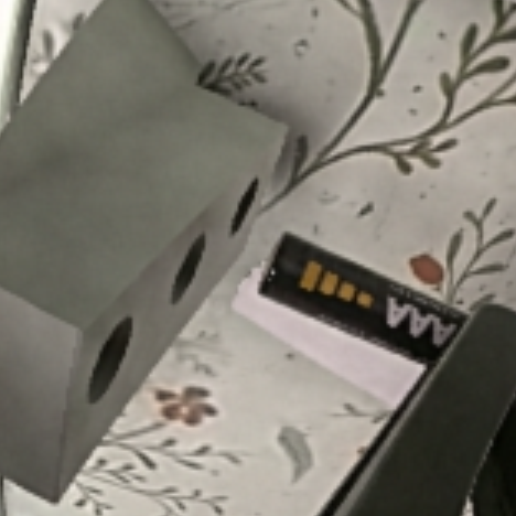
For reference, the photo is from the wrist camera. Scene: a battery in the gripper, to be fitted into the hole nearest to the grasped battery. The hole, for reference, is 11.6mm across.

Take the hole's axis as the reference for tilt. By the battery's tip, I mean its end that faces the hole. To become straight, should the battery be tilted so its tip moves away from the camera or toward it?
It should be tilted so its tip moves away from the camera.
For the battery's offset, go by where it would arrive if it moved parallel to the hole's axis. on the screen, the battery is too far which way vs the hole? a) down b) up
b
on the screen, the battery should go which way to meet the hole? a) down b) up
a
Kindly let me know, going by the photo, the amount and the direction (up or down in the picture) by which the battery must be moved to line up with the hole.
Down, 6.0 mm
